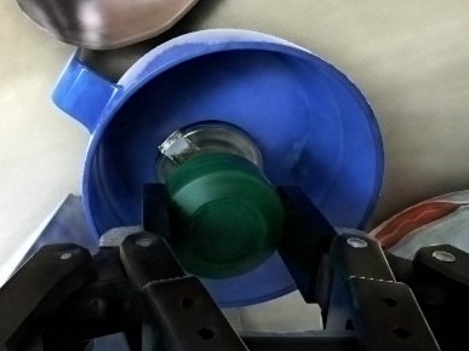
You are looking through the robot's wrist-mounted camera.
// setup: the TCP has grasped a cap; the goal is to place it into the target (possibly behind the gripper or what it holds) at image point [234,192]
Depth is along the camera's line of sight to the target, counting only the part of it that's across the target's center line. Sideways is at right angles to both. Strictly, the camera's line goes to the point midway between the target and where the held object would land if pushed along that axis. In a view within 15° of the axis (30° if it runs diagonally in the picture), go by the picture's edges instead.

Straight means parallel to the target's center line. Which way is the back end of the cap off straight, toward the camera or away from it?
Toward the camera, by 2°.
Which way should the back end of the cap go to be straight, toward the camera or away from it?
Away from the camera, by 2°.
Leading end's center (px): (215, 204)
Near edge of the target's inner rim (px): (185, 60)
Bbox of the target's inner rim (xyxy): [89, 49, 378, 304]
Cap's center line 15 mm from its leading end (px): (222, 226)
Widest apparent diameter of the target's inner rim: 293 px
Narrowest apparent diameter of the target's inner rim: 249 px
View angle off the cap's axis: 31°
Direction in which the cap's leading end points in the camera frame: [-0.03, -0.38, 0.92]
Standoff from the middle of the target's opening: 2.8 mm
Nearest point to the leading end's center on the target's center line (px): (235, 196)
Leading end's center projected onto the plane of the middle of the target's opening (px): (213, 200)
